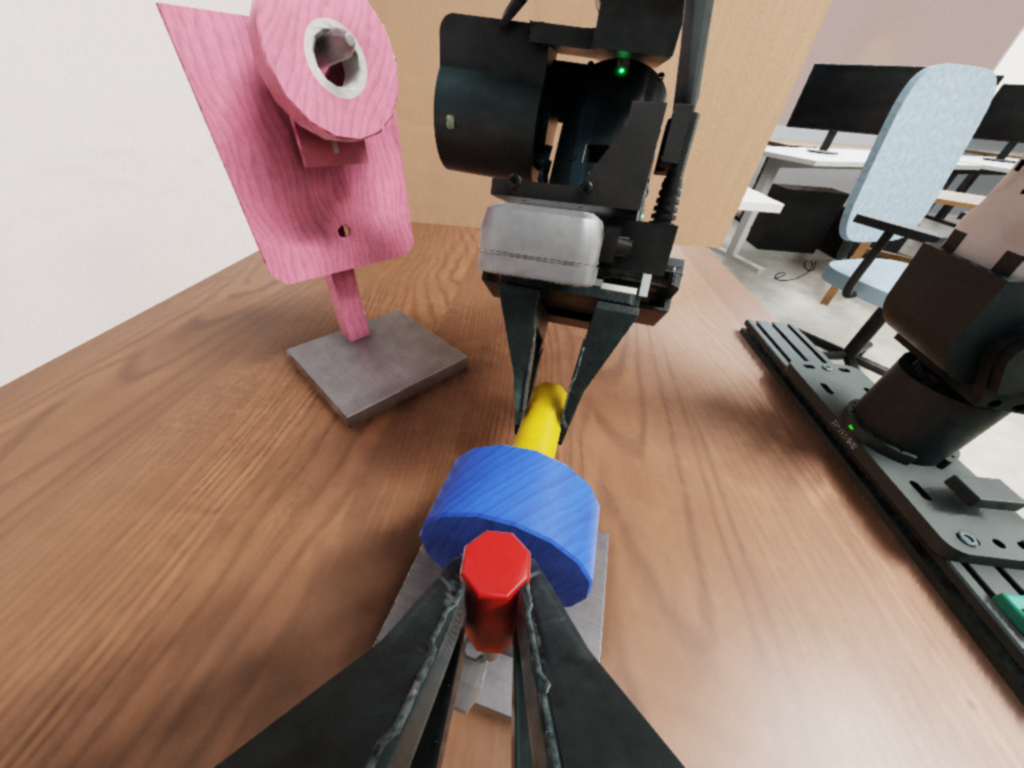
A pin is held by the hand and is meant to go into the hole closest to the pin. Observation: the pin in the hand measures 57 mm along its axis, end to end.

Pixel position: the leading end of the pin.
(490, 657)
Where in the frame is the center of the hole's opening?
(474, 643)
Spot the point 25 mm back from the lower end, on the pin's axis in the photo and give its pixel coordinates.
(492, 623)
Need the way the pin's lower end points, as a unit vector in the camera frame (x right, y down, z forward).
[-0.06, 0.82, 0.57]
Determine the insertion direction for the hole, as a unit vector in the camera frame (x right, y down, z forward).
[-0.06, 0.76, 0.65]
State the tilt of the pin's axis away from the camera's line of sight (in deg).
17
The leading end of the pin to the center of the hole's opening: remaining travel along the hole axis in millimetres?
Unclear from nearly end-on: roughly 0 to 11 mm. A side view would settle it.
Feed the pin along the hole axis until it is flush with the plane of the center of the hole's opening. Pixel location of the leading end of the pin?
(490, 660)
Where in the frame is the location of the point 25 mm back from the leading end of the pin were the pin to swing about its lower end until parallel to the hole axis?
(492, 633)
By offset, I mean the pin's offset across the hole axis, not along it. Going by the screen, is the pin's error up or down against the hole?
The error is down on the screen.
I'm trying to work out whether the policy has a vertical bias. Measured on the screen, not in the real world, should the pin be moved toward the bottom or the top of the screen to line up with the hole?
Top
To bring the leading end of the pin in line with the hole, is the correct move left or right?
Left
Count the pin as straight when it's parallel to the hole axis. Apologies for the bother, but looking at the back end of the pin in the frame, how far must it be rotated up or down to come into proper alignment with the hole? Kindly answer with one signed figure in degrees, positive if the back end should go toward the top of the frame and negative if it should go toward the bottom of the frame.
-6°
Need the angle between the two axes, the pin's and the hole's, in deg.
6
